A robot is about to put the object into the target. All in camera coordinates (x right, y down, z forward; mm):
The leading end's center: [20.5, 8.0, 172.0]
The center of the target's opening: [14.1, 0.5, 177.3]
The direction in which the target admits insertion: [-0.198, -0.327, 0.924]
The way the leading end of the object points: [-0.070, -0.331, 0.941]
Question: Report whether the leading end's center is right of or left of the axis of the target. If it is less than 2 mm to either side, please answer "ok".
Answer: right

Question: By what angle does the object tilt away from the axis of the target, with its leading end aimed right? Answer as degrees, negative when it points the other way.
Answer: 7

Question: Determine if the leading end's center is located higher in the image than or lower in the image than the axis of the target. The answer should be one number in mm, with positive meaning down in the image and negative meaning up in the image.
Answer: 5.2
